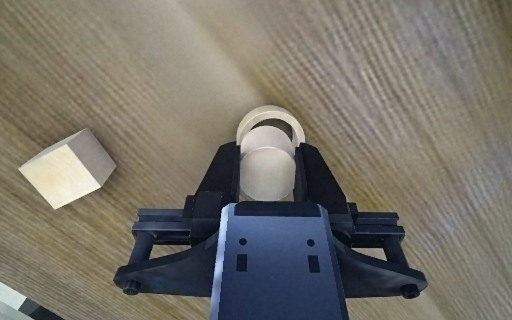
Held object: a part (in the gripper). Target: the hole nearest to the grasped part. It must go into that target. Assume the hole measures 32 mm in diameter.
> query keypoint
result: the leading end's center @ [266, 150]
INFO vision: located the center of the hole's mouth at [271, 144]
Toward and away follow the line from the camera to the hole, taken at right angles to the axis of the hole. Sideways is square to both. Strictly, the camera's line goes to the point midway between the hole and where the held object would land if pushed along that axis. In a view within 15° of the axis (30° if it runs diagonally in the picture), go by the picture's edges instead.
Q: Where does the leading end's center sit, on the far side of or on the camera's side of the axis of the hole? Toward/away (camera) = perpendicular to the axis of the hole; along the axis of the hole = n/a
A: camera's side
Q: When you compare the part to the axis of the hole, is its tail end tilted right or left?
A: left
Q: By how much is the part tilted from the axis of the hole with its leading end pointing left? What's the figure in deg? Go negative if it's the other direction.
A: -7
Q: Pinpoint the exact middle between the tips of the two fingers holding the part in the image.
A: [267, 157]
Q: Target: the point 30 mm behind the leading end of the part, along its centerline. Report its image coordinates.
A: [267, 175]
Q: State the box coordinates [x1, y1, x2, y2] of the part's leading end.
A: [240, 125, 292, 173]
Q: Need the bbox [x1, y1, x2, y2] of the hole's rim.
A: [245, 118, 297, 168]
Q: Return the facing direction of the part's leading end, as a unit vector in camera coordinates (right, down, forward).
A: [0.01, -0.41, 0.91]
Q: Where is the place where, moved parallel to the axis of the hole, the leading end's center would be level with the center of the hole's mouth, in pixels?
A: [262, 140]
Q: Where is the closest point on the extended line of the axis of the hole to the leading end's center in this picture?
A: [276, 154]
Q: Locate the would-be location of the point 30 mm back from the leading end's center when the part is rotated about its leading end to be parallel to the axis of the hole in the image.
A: [274, 173]
